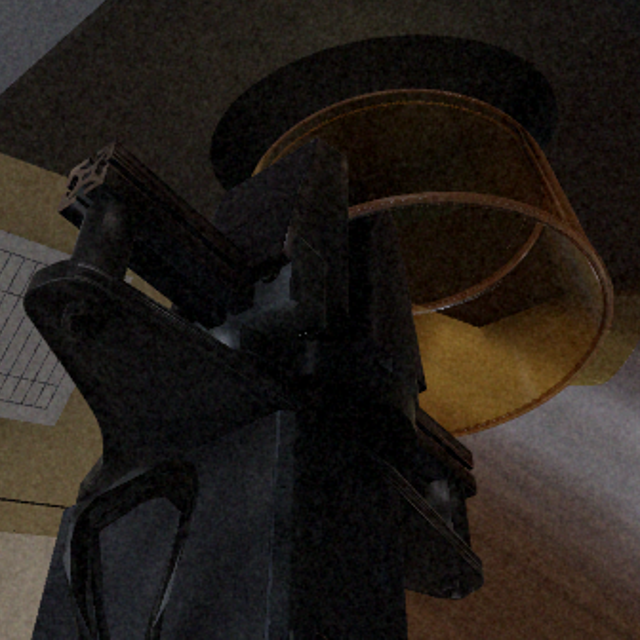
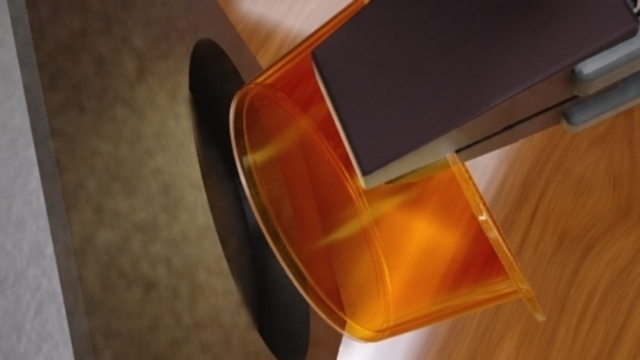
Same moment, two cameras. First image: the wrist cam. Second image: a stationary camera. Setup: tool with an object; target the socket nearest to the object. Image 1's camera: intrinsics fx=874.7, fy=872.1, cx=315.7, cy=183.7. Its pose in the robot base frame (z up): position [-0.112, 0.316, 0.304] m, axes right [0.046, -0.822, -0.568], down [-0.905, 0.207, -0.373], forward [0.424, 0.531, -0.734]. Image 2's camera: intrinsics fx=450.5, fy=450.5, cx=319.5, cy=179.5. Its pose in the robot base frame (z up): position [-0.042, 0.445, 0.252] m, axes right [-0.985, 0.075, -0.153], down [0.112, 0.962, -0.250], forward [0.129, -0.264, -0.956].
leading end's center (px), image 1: (396, 212)
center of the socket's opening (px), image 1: (383, 148)
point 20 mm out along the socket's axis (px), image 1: (395, 218)
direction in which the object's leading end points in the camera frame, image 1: [-0.05, -0.66, 0.75]
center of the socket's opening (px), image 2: (262, 199)
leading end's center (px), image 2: (318, 207)
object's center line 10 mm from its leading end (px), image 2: (348, 191)
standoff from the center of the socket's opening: 13.0 mm
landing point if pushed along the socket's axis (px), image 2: (274, 219)
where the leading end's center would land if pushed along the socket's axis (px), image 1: (389, 169)
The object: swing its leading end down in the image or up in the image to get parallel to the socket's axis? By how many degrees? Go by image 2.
12 degrees up
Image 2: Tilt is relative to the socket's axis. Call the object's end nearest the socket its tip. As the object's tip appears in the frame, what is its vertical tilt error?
Tip tilted down
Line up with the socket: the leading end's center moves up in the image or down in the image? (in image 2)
up
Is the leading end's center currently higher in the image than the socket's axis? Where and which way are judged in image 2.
no
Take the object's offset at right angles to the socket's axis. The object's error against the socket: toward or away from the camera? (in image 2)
Away
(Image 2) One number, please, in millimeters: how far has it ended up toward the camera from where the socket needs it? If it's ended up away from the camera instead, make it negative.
-8.3 mm
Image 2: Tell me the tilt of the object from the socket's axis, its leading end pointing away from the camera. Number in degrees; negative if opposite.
+13
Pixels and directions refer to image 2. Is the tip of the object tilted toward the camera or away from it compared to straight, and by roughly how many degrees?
Away from the camera, 13°
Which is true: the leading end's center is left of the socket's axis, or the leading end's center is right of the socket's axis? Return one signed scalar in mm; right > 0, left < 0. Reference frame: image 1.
+0.5
